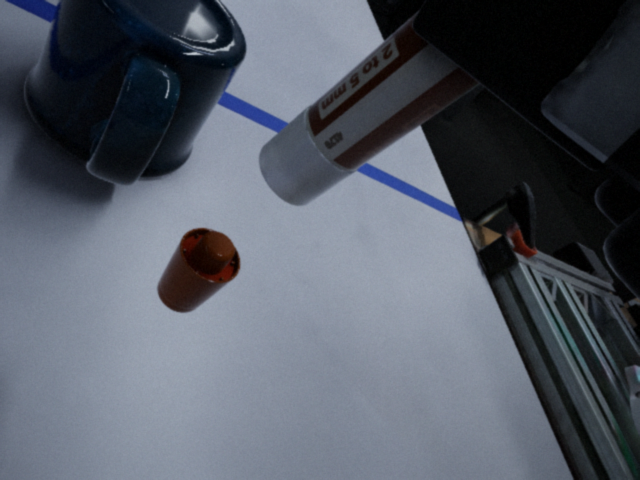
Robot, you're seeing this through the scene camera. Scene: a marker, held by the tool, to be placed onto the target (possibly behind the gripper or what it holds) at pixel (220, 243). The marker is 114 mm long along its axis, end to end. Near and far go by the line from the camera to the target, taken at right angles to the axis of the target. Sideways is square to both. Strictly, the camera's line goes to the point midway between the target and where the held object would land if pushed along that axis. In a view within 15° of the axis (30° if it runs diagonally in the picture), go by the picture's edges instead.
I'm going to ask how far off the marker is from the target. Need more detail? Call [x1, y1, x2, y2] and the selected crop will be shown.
[160, 50, 440, 330]
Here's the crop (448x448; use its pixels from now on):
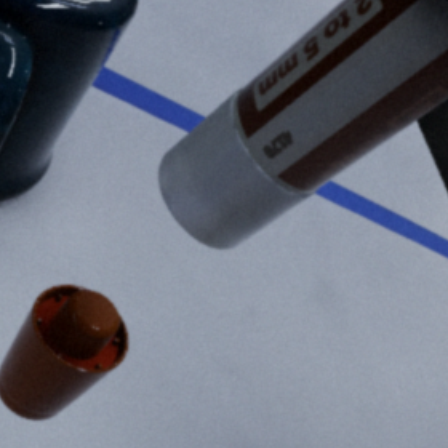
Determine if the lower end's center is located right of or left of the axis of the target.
right
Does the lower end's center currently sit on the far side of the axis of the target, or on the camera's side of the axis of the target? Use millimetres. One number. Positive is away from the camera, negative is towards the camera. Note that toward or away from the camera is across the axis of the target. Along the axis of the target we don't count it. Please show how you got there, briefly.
Lower end at (203, 199), target at (96, 310)
Gap along the axis ≈ 30.7 mm
Pushed straight on, it lands at (110, 308)
Its miss has a component of 9.8 px away from the camera
Scale that way ≈ 3.96 px/mm
Offset = 9.8 / 3.96 = 2.5 mm
Final answer: 2.5
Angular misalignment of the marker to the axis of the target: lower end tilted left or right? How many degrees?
left, 9°
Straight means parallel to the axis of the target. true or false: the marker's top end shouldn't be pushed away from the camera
false
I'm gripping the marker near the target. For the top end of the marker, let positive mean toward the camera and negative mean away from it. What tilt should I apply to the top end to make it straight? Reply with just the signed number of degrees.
-4
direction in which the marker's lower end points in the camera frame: [-0.68, 0.41, 0.61]
